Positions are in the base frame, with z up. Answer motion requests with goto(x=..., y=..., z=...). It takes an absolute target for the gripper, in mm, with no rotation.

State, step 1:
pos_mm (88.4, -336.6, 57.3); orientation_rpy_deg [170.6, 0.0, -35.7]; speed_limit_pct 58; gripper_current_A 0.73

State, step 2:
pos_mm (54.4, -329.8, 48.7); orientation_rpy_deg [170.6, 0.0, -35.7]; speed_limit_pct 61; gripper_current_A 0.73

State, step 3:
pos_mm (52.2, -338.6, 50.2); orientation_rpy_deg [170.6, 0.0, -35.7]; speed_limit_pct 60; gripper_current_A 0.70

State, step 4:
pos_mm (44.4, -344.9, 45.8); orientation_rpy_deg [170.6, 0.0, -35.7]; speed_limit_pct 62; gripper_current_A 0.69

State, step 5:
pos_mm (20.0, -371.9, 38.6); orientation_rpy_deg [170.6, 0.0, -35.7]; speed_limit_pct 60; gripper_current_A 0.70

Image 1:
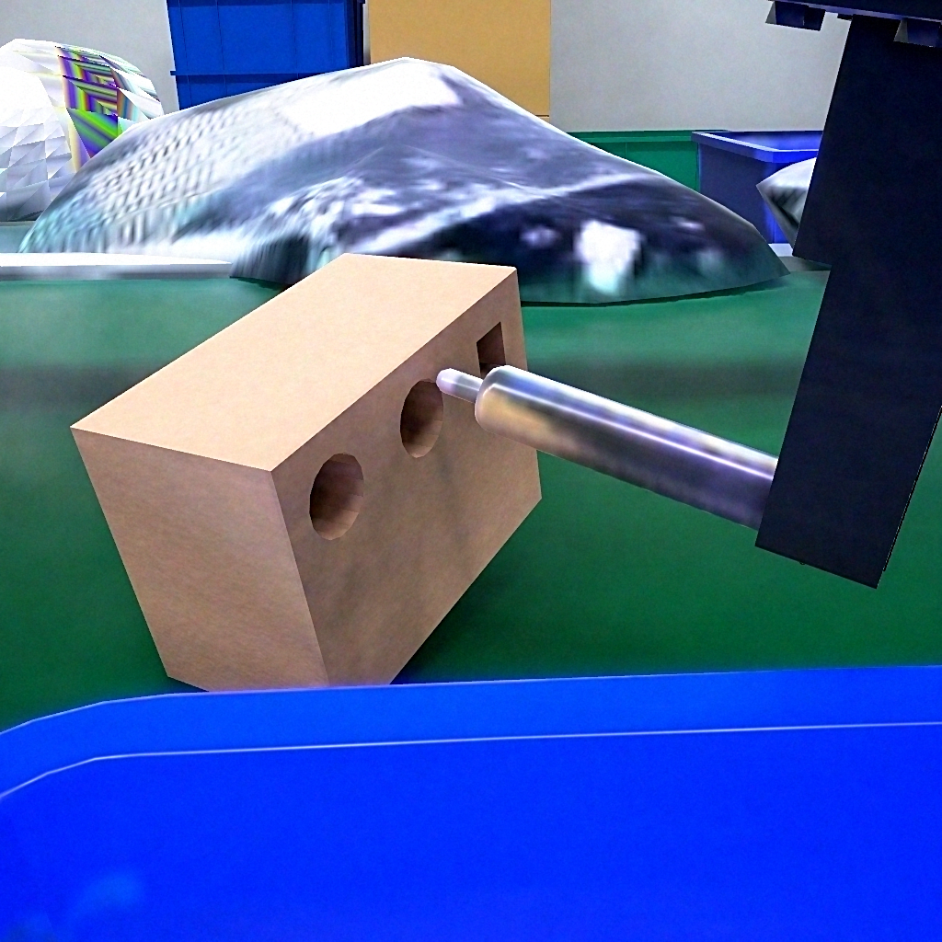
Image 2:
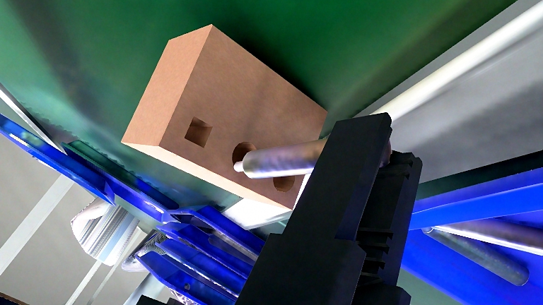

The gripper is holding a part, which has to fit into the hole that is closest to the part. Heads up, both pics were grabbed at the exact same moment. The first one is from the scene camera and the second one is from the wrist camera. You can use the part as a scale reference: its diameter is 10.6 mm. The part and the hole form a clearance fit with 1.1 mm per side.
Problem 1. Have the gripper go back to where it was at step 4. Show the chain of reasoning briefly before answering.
Now at (20.0, -371.9, 38.6)
Move by (24.4, 27.0, 7.2)
x: 20.0 + 24.4 = 44.4
y: -371.9 + 27.0 = -344.9
z: 38.6 + 7.2 = 45.8
=> goto(x=44.4, y=-344.9, z=45.8)
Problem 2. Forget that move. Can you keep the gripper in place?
goto(x=20.0, y=-371.9, z=38.6)
